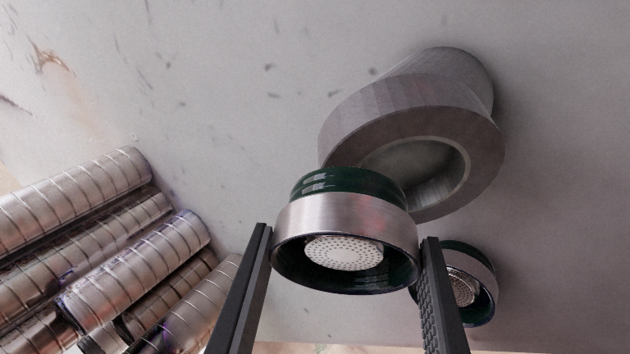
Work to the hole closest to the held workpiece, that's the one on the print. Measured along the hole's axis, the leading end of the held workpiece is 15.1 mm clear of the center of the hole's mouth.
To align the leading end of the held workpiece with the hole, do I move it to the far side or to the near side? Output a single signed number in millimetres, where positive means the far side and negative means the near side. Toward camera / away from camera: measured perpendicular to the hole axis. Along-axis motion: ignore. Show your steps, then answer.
Leading end at [347, 202], hole at [408, 180]
Gap along the axis ≈ 15.1 mm
Pushed straight in, it lands at [344, 180]
Its miss has a component of 13.5 px to the near side
Scale that way ≈ 1.13 px/mm
Offset = 13.5 / 1.13 = 11.9 mm
Final answer: +11.9
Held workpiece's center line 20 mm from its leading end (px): [344, 236]
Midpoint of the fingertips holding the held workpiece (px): [344, 228]
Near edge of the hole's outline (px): [404, 142]
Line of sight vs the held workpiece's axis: 56°
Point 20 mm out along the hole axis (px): [417, 209]
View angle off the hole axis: 52°
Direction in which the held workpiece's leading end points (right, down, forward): [0.12, -0.79, 0.61]
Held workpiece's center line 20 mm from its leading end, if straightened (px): [351, 235]
